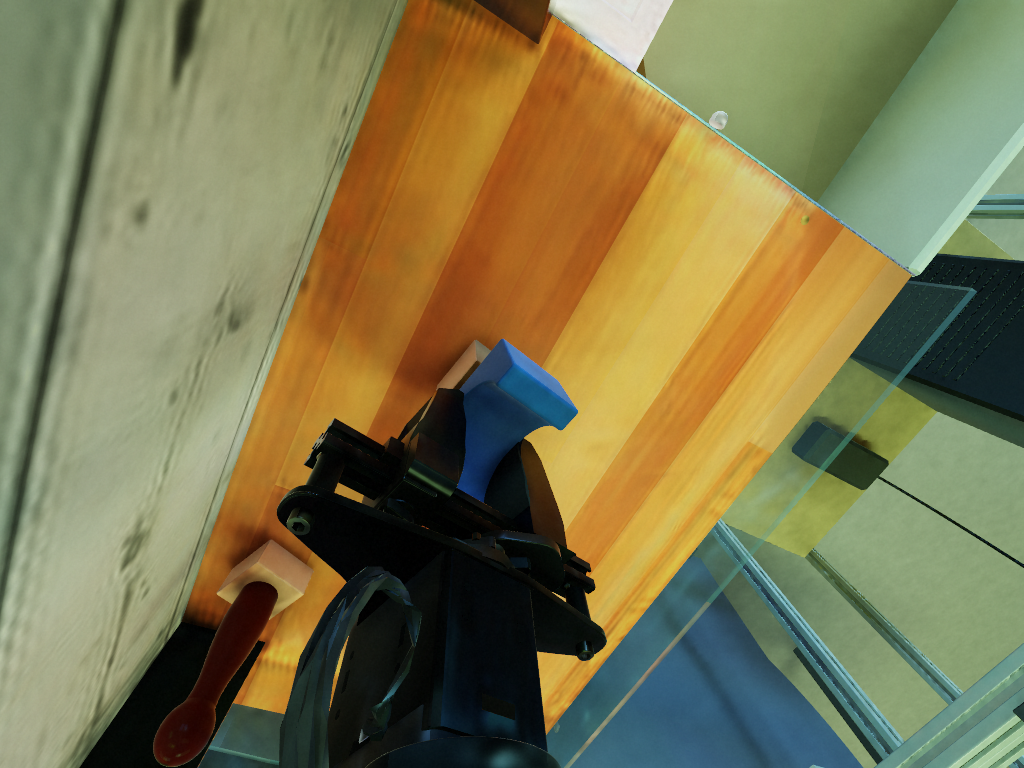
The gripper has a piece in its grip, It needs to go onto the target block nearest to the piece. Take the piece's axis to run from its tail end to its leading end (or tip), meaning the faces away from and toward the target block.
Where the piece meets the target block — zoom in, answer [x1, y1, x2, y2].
[400, 340, 600, 540]
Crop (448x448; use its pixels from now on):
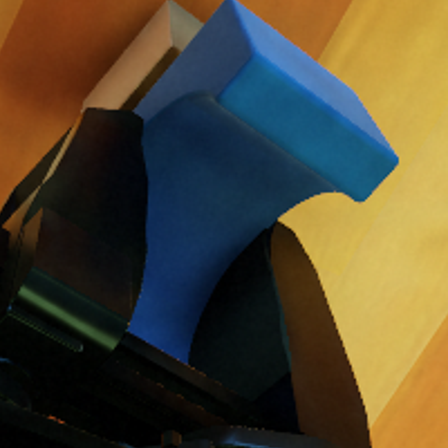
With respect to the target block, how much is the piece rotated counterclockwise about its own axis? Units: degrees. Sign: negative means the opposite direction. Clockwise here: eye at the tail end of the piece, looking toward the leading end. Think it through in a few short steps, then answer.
Across its leading end, its midline runs from (83, 290) to (294, 43)
Matched to the target block, that would run from (83, 290) to (293, 43)
So it's rolled about 0°
=> 0
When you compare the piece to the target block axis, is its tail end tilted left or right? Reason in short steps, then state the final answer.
Leading end at (185, 170)
20 mm back along its center line: (199, 227)
If it were straight, that would be at (189, 225)
The difference has a component of 9.9 px right
At about 6.3 px/mm, that's 9.9 / 6.3 = 1.6 mm
Its tail end leans asin(1.6 / 20) = 5° that way, so its leading end points left
=> right
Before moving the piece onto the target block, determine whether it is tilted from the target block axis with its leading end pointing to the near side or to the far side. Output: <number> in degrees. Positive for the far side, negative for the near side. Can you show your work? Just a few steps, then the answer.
If it were straight, the piece would be seen about 26° from end-on
It's seen about 28° from end-on
Its tail end leans 28 - 26 = 2° to the far side, so its leading end points to the near side
=> -2
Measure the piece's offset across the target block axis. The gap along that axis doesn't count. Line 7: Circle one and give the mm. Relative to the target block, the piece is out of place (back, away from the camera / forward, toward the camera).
Back, away from the camera, 2.1 mm
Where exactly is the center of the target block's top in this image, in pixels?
(183, 151)
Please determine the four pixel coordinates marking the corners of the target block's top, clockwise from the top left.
(171, 41), (297, 136), (194, 251), (67, 165)
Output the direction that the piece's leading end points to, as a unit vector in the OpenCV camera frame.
[-0.17, -0.38, 0.91]
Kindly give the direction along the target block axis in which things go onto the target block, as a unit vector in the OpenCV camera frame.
[-0.09, -0.37, 0.93]
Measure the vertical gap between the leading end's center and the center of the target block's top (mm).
4.0 mm
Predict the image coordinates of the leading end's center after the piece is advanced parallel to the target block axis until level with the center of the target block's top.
(184, 161)
